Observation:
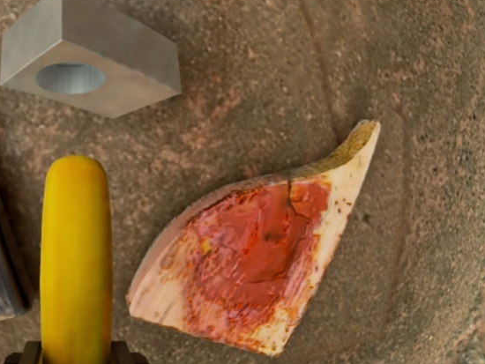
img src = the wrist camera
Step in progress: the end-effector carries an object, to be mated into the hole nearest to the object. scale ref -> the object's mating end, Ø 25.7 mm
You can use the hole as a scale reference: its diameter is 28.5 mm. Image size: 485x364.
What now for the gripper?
Tilt the object's rear end 9° away from the viewer, pivoting on its leading end. Move the object 2.4 mm to the left and 11.0 mm toward the viewer. Then push it straight in.

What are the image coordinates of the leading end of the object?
[76, 161]

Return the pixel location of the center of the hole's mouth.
[70, 79]

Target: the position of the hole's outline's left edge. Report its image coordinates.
[35, 80]

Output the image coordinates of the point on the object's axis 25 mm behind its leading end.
[76, 218]

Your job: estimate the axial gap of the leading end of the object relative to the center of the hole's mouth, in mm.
32.6

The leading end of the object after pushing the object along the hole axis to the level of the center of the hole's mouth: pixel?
[76, 90]

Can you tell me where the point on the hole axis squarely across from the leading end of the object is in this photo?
[70, 153]

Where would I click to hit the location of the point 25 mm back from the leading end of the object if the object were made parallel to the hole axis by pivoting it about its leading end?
[77, 221]
